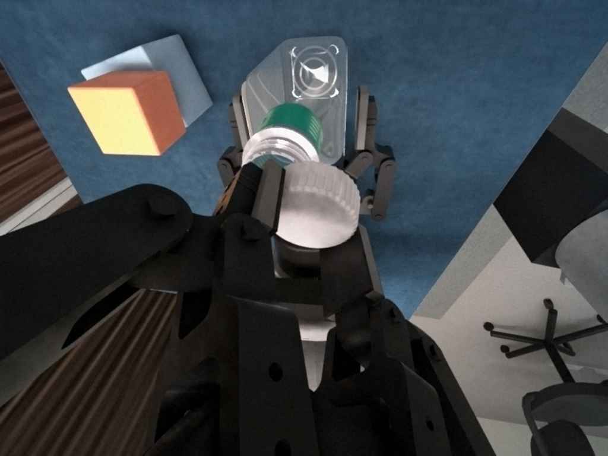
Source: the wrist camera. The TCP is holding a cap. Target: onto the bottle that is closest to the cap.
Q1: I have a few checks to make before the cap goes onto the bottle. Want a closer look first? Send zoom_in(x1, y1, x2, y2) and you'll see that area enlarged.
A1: zoom_in(190, 70, 440, 320)
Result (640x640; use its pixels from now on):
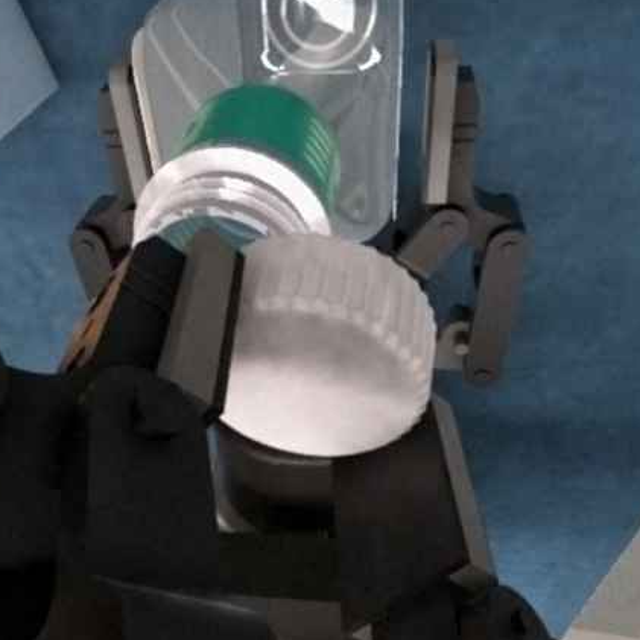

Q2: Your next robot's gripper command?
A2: Tilt the cap's back end 11 degrees towards the camera, pivoting on its leading end. Shift the cap 17.4 mm left and 5.1 mm away from the camera. Then slide it straight on.
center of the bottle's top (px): [217, 288]
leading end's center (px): [318, 323]
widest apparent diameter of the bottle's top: 179 px
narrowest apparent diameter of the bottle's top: 145 px
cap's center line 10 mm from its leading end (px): [307, 371]
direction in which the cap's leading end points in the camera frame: [0.18, -0.79, 0.59]
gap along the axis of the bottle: 9.4 mm
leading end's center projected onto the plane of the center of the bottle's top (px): [323, 291]
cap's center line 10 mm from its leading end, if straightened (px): [311, 362]
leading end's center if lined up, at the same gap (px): [206, 320]
